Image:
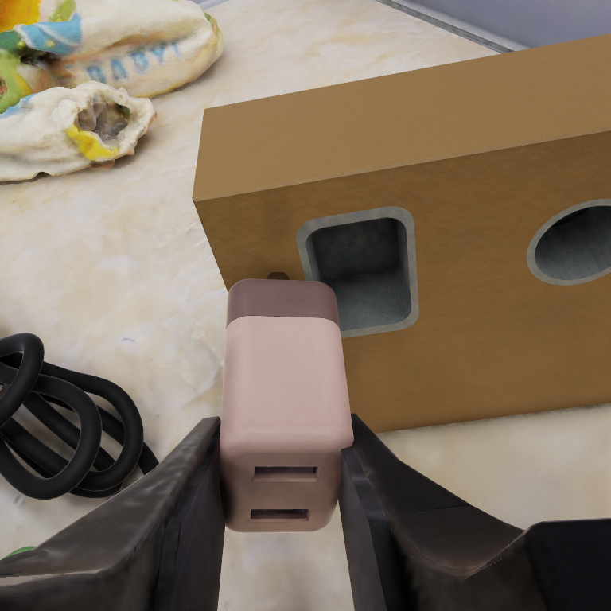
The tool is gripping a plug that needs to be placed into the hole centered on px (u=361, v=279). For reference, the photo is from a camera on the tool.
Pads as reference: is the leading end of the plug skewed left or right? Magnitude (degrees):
0 degrees

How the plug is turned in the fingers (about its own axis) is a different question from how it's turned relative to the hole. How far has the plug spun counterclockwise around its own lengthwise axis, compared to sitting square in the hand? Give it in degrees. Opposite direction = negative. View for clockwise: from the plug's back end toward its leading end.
-7

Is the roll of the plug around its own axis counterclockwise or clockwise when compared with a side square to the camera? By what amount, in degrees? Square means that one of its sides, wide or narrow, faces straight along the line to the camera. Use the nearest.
Clockwise, 5 degrees

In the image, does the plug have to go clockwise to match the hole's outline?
No.

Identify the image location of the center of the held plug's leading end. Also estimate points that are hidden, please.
(276, 290)

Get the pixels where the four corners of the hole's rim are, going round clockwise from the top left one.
(302, 231), (405, 214), (412, 320), (325, 333)

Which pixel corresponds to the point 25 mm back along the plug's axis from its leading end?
(278, 359)

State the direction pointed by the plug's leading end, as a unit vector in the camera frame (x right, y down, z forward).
[-0.05, -0.71, 0.70]

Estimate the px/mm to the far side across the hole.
2.5

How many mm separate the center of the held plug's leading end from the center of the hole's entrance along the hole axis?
3 mm

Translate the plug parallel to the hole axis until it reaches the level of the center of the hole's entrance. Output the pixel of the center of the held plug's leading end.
(276, 283)
